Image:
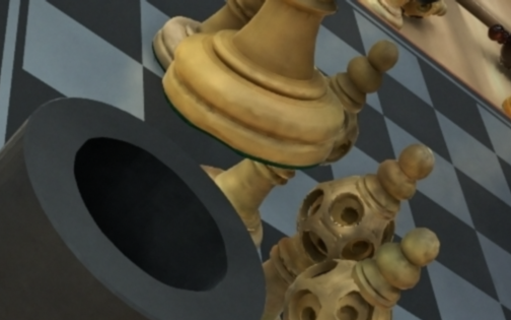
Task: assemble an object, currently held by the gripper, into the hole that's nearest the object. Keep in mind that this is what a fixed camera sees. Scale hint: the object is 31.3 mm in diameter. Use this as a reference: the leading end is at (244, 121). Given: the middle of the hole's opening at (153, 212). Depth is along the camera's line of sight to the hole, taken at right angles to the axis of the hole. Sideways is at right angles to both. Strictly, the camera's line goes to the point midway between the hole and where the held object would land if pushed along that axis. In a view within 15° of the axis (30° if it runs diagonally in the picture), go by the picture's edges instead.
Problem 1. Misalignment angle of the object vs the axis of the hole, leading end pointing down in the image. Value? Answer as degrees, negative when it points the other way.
19
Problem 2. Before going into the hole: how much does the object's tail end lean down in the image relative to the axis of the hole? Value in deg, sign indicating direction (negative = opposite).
-19
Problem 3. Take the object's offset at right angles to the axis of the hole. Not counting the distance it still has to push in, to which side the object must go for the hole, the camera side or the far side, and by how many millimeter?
To the camera side, 1 mm.
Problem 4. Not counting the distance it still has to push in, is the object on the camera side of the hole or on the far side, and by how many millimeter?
On the far side, 1 mm.
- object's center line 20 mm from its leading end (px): (292, 17)
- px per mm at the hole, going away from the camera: 2.7
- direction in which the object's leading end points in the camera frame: [-0.37, 0.81, 0.46]
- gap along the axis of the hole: 25 mm
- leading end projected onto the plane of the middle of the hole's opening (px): (154, 210)
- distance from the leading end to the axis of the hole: 1 mm
